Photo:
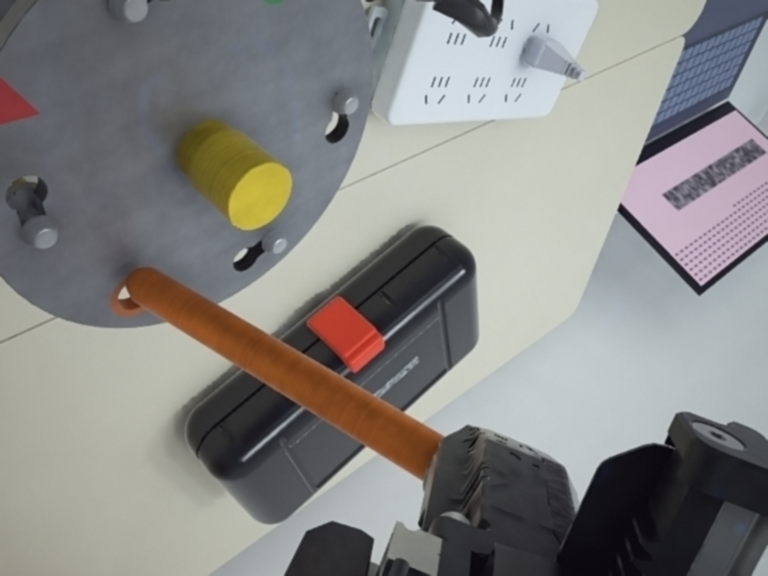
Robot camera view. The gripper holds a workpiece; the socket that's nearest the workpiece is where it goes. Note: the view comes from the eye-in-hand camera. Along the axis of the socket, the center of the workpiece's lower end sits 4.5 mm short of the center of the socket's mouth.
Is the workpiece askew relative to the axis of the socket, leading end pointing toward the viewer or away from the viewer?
Away
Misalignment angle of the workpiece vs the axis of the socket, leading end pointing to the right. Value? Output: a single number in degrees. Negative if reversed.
-13
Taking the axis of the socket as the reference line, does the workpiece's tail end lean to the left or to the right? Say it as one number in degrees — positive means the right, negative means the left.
13
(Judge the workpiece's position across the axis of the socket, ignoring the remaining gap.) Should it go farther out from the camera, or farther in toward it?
Farther out from the camera, 9.9 mm.
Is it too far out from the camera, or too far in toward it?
Too far in toward the camera, 9.9 mm.
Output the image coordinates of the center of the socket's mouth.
(136, 293)
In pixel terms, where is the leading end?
(136, 280)
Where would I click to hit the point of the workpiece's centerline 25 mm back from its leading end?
(193, 313)
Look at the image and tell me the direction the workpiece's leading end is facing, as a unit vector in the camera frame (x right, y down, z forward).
[-0.80, -0.40, 0.44]
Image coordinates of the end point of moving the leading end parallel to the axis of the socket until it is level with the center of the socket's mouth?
(129, 272)
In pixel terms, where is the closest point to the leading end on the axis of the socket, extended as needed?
(143, 301)
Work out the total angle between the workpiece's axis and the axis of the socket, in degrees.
13
